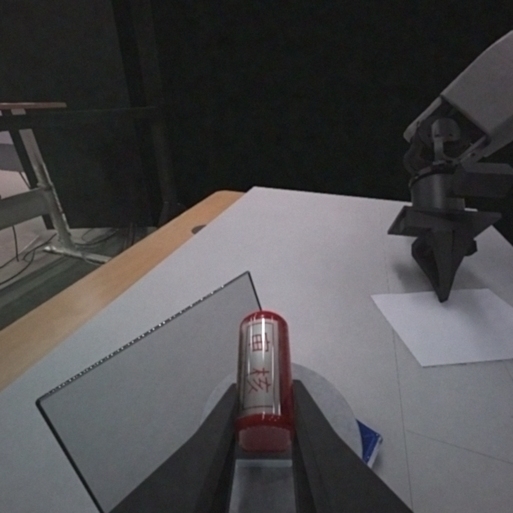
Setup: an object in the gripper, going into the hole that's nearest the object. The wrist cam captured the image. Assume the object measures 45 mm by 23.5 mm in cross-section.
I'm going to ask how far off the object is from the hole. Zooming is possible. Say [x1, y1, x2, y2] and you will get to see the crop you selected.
[190, 223, 480, 513]
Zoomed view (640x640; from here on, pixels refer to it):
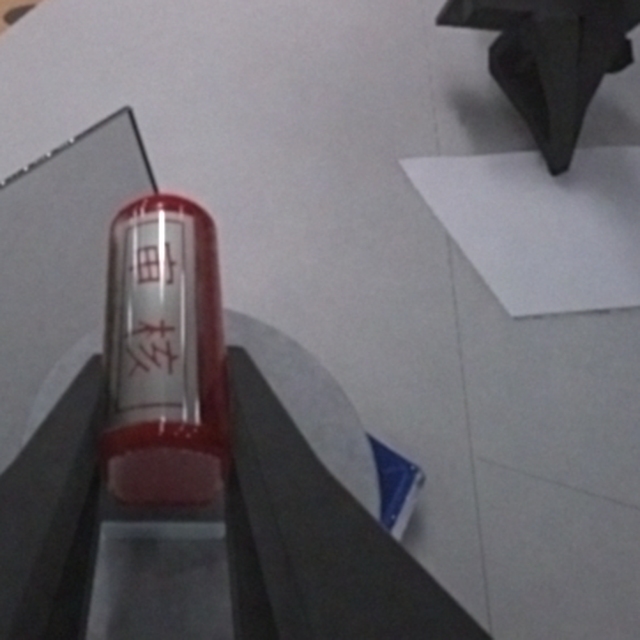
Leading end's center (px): x=162, y=407
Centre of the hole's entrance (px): x=194, y=445
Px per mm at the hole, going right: 4.4
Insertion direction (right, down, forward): [-0.01, 0.87, 0.50]
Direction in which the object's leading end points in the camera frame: [0.01, 0.69, 0.72]
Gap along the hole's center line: 15.9 mm
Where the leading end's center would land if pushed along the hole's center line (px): x=160, y=450
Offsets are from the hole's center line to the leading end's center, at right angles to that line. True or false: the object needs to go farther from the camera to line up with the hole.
True
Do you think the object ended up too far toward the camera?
Yes
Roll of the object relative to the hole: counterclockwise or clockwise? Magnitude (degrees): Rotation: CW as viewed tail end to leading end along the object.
Clockwise, 11°
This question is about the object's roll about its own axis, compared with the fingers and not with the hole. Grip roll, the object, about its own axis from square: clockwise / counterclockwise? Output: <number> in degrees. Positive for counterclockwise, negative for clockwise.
+3
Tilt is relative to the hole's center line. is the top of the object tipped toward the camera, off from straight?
yes
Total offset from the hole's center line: 7.9 mm
